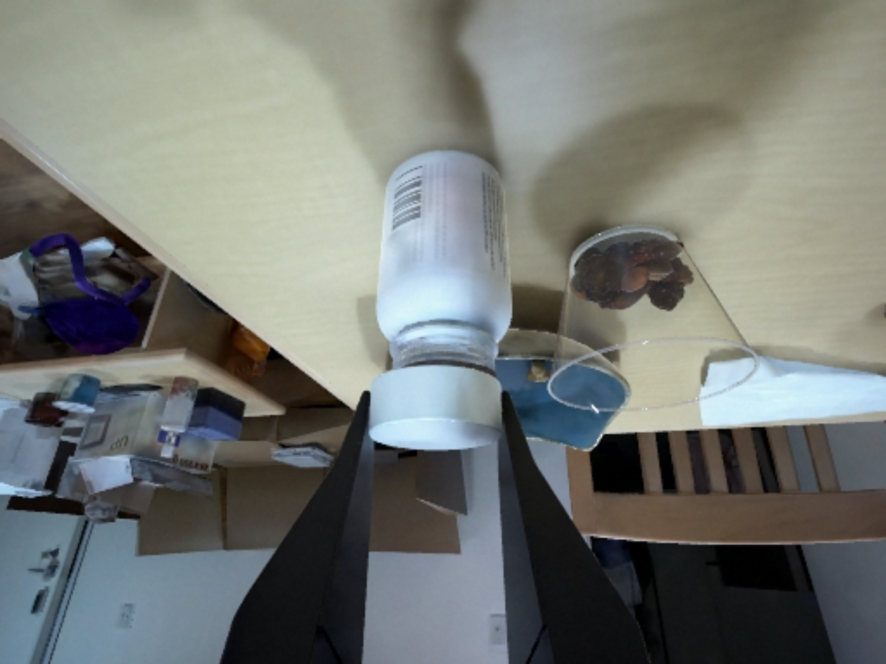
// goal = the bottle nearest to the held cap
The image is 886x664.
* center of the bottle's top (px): (444, 382)
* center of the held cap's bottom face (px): (436, 387)
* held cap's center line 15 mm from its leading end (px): (435, 431)
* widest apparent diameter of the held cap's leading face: 130 px
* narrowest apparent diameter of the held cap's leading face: 41 px
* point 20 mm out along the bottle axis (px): (443, 439)
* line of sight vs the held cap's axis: 72°
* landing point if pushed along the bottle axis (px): (436, 380)

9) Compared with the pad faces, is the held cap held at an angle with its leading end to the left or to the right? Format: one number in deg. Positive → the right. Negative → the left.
0

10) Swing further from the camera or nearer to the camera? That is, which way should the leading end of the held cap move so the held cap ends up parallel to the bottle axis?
further
